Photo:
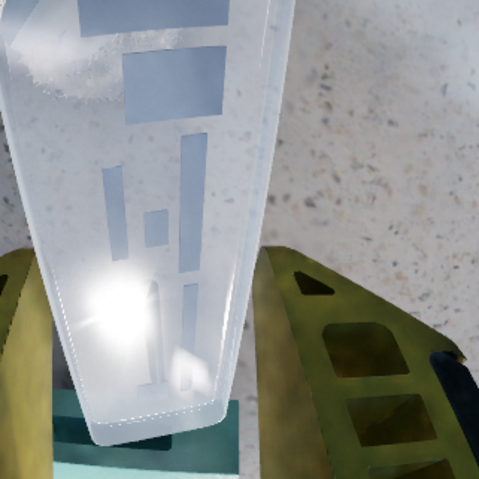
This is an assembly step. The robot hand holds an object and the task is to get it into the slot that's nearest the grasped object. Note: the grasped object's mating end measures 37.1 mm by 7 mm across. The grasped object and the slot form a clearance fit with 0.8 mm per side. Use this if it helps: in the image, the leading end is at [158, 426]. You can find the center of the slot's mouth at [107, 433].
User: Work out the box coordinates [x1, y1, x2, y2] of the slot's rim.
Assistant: [41, 414, 173, 451]
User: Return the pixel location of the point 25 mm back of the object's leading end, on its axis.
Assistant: [156, 382]
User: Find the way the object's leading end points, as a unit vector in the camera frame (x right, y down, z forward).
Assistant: [0.00, 0.64, 0.77]
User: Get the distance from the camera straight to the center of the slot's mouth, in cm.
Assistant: 15.4 cm
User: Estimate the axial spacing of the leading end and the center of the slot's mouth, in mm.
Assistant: 8.1 mm
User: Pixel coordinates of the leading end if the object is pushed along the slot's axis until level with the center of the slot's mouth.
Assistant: [159, 438]
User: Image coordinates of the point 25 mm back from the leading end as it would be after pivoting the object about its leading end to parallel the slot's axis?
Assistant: [157, 381]
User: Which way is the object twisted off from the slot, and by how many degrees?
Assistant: Counterclockwise, 16°
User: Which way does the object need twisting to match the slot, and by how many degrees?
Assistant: Clockwise, 16°
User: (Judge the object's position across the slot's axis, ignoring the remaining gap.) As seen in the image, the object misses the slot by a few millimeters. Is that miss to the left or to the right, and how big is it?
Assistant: To the right, 14.8 mm
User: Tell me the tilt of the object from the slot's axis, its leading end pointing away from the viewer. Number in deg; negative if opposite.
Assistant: 1
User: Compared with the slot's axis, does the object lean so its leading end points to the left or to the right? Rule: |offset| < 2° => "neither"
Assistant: neither
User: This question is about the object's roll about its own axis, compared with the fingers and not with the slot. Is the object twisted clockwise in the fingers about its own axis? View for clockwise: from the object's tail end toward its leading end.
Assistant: no
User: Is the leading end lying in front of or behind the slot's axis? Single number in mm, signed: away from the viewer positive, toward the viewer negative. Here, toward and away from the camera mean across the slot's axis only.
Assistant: -3.9
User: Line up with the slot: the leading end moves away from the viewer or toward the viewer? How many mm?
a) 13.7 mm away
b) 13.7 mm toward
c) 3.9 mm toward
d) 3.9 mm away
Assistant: d
